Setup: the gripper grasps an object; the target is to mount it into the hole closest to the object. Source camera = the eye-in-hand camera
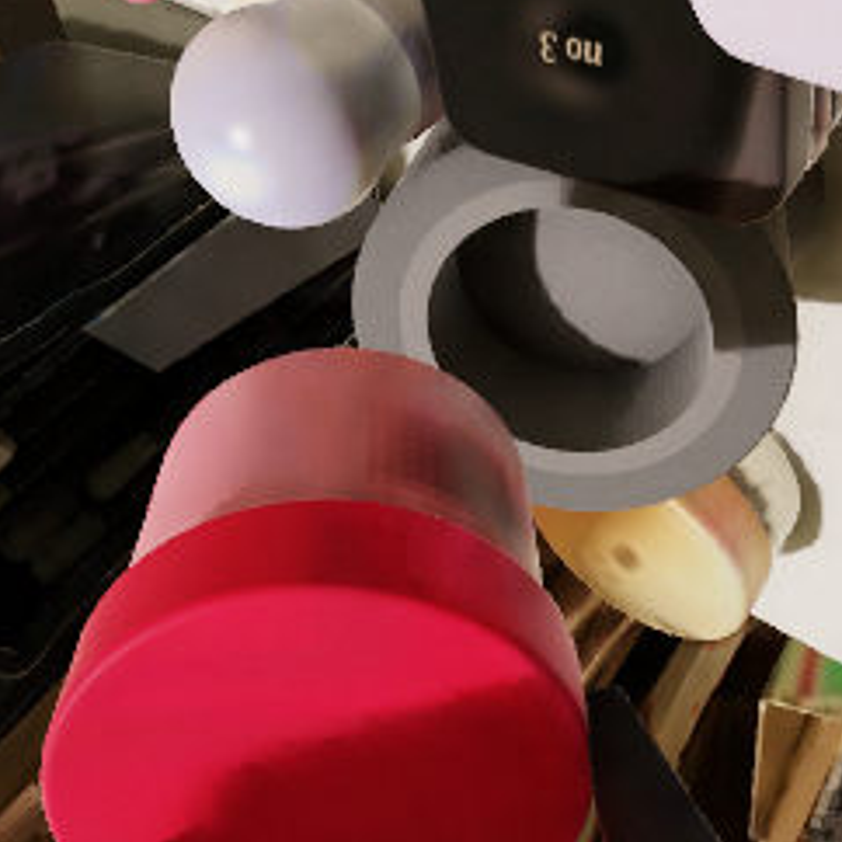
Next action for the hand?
Tilt the object's back end 14° to the left and 5° away from the viewer, pivoting on its leading end. Shift the object 24.6 mm to the right and 4.5 mm away from the viewer. Then push it straight in.
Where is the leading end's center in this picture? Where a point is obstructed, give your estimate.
(345, 497)
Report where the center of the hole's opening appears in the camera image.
(565, 335)
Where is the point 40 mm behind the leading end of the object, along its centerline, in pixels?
(324, 765)
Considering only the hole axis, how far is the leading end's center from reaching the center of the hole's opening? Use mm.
61.4 mm
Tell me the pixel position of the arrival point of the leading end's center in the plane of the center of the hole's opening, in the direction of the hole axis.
(446, 272)
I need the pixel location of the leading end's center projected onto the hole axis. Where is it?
(509, 583)
